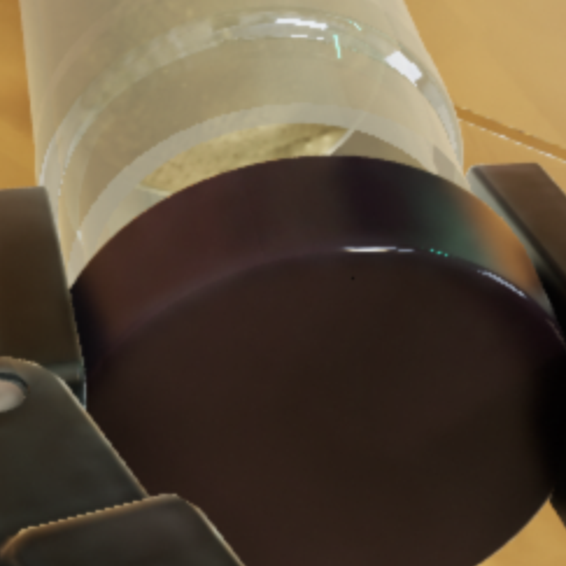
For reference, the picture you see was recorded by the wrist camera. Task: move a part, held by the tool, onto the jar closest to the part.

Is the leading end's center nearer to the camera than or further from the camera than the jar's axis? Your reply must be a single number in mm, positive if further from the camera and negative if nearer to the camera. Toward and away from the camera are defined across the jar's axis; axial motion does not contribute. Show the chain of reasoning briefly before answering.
Leading end at (294, 351), jar at (275, 273)
Gap along the axis ≈ 7.3 mm
Pushed straight on, it lands at (279, 295)
Its miss has a component of 21.5 px further from the camera
Scale that way ≈ 8.07 px/mm
Offset = 21.5 / 8.07 = 2.7 mm
Answer: 2.7
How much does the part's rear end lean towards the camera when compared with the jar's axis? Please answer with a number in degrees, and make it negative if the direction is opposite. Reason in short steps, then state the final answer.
If it were straight, the part would be seen about 46° from end-on
It's seen about 45° from end-on
Its rear end leans 46 - 45 = 1° nearer to the camera, so its leading end points further from the camera
Answer: 1
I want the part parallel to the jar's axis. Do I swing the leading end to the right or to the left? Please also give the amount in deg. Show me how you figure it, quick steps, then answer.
Leading end at (294, 351)
10 mm back along its center line: (318, 435)
If it were straight, that would be at (317, 435)
The difference has a component of 0.5 px to the right
At about 11.96 px/mm, that's 0.5 / 11.96 = 0.0 mm
Its rear end leans asin(0.0 / 10) = 0° that way
Answer: 0°
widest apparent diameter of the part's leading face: 498 px
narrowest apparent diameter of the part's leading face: 360 px
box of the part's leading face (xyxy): [47, 152, 538, 521]
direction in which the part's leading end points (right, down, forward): [-0.08, -0.52, 0.85]
